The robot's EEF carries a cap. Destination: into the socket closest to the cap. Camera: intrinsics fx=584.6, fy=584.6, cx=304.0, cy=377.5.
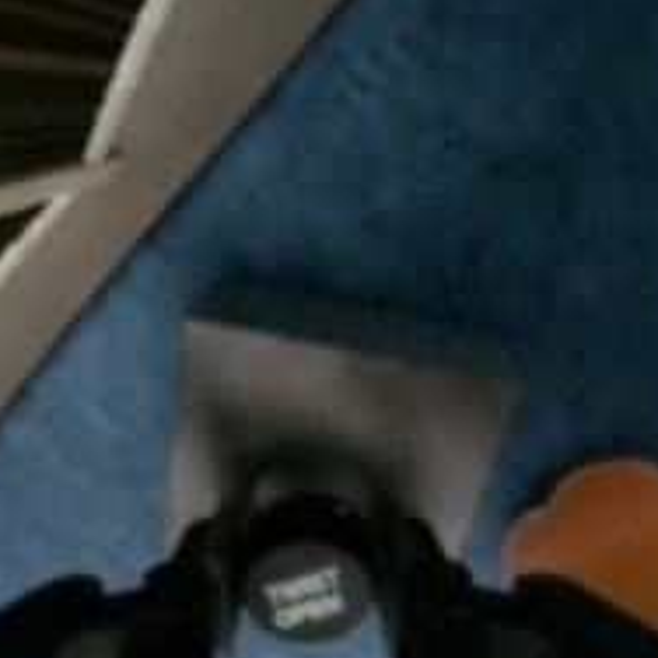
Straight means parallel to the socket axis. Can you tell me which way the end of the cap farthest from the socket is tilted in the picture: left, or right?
Right
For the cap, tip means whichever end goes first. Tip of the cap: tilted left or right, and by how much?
Left by 4°
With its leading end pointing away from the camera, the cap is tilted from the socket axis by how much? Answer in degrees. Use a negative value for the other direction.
+3
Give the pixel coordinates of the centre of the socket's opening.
(312, 515)
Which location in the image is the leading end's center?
(309, 547)
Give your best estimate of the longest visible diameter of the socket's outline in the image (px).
130 px
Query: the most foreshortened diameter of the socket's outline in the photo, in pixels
103 px
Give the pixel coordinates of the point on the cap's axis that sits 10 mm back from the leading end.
(309, 574)
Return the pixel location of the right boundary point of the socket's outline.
(377, 523)
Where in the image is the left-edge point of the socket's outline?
(248, 507)
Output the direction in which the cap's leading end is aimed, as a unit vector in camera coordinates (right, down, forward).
[0.01, -0.38, 0.92]
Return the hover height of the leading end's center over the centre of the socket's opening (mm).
13 mm
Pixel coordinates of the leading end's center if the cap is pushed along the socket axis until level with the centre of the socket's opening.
(313, 515)
